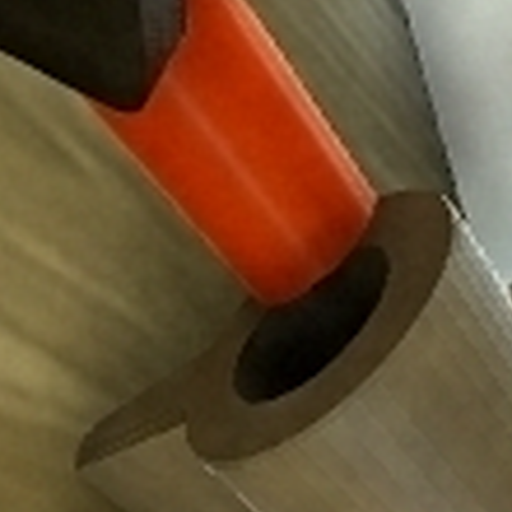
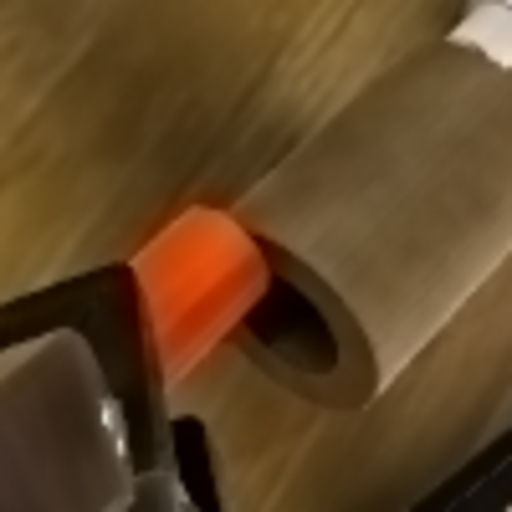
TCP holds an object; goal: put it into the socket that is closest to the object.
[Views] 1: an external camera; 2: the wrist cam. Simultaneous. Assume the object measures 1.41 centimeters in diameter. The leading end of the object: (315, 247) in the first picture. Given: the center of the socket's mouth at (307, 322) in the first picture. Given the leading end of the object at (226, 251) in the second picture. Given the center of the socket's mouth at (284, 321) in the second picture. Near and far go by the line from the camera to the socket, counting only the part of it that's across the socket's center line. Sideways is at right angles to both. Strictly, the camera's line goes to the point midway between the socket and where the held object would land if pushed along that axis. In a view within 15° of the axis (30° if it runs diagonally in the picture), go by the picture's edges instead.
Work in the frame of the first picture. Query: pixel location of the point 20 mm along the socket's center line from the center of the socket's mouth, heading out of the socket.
(121, 102)
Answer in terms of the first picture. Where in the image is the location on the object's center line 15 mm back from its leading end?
(196, 94)
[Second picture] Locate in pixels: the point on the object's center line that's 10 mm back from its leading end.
(173, 301)
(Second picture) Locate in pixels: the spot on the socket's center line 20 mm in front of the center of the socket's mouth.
(179, 426)
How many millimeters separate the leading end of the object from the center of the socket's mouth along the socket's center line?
0.1 mm
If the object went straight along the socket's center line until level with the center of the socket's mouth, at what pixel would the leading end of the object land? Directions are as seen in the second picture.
(227, 250)
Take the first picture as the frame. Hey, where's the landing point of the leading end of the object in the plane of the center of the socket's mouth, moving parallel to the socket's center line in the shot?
(316, 248)
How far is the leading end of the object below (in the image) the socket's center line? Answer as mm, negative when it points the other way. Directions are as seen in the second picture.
-11.2
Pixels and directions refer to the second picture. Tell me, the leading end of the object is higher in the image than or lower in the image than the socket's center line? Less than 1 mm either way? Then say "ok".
Higher
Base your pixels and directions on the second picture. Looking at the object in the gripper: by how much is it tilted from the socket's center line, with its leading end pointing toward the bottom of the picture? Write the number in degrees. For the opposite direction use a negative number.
0
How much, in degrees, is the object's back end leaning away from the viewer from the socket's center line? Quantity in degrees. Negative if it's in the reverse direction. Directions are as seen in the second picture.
0
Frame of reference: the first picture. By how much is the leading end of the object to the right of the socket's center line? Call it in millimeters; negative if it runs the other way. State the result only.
4.6
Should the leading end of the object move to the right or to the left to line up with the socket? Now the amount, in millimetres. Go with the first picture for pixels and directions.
Left, 4.6 mm
